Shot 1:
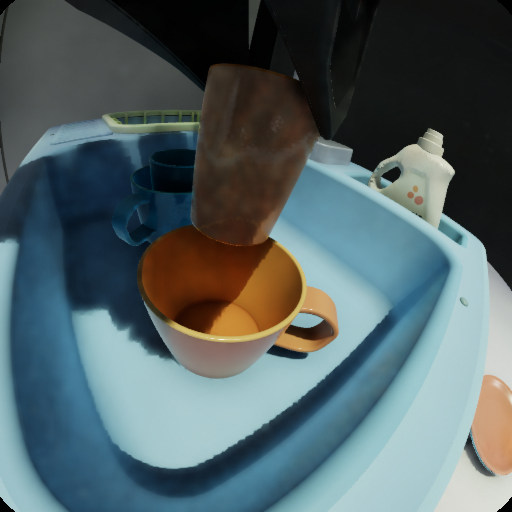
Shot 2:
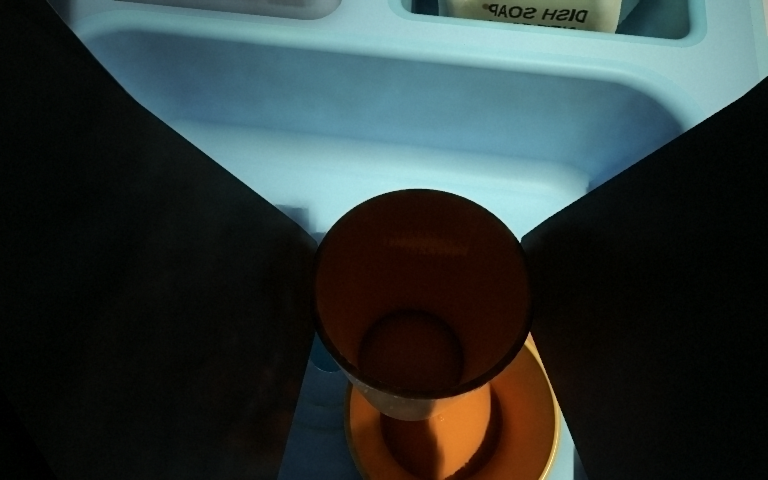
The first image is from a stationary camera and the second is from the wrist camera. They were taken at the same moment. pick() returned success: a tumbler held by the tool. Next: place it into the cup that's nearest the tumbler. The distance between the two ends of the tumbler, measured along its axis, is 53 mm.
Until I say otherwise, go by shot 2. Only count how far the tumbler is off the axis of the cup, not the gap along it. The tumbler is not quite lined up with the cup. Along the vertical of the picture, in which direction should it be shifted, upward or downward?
Downward
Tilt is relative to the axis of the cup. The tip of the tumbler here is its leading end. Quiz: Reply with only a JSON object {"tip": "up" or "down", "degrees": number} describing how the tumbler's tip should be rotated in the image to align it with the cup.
{"tip": "up", "degrees": 8}
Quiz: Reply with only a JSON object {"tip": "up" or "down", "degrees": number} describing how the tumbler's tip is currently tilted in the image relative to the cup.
{"tip": "down", "degrees": 8}
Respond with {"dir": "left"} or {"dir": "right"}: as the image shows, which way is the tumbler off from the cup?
{"dir": "left"}
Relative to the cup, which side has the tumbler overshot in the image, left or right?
Left
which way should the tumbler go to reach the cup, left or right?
right
